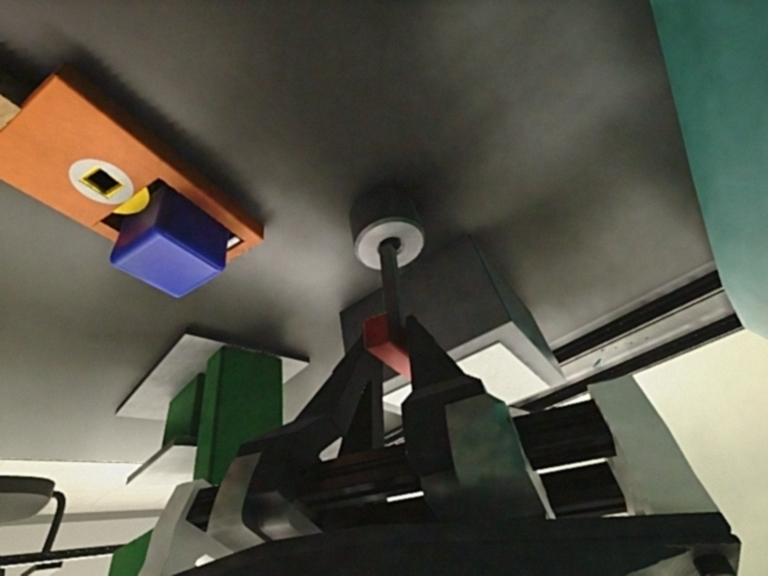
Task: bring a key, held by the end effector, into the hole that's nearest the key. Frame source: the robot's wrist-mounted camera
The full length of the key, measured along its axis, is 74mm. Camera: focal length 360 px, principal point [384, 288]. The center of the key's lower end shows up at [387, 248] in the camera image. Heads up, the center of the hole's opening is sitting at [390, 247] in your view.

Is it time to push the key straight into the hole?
No. Swing the key's rear end 6.2 deg right, pivoting on its leading end. Shift the key 2 mm right and 4 mm away from the camera. Then slide it straight in.
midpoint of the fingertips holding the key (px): [396, 330]
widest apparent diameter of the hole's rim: 27 px
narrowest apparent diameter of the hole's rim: 19 px
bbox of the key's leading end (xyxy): [378, 242, 396, 255]
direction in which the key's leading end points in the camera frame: [-0.08, -0.80, 0.60]
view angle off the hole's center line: 46.5 deg
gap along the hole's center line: 4 mm
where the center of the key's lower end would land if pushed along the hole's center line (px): [385, 243]
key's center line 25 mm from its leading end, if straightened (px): [396, 281]
